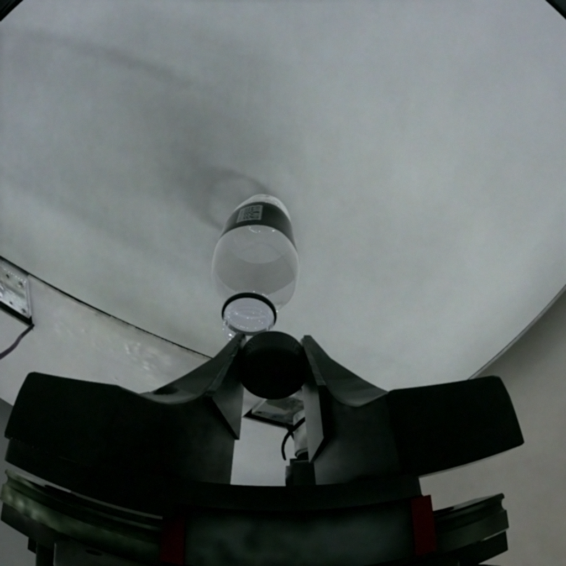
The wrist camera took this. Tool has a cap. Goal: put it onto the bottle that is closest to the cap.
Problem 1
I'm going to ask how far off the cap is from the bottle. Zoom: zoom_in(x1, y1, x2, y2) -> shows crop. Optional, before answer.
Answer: zoom_in(180, 250, 350, 420)
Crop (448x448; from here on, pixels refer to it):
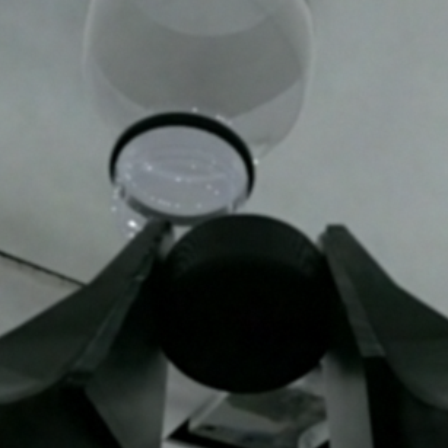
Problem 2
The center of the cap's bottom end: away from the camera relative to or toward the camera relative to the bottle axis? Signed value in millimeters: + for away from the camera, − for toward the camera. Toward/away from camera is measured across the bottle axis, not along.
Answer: -2.9
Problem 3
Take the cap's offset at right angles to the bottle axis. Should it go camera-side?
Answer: No.
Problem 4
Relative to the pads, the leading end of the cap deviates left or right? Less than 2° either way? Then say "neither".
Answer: neither
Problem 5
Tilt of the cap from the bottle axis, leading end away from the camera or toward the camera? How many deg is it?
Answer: Away, 15°
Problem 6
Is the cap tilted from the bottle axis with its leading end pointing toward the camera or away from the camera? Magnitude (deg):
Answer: Away, 15°
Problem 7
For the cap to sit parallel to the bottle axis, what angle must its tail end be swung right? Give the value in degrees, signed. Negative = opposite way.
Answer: 1
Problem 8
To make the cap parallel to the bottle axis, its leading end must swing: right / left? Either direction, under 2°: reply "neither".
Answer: neither
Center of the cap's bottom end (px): [245, 284]
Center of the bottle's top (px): [176, 223]
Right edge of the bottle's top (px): [239, 228]
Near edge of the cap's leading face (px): [252, 212]
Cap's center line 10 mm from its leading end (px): [244, 318]
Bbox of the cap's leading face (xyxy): [161, 212, 328, 347]
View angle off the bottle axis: 46°
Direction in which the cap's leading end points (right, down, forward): [-0.01, -0.36, 0.93]
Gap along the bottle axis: 16.6 mm
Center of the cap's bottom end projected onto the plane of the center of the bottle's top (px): [246, 218]
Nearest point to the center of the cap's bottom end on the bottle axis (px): [168, 289]
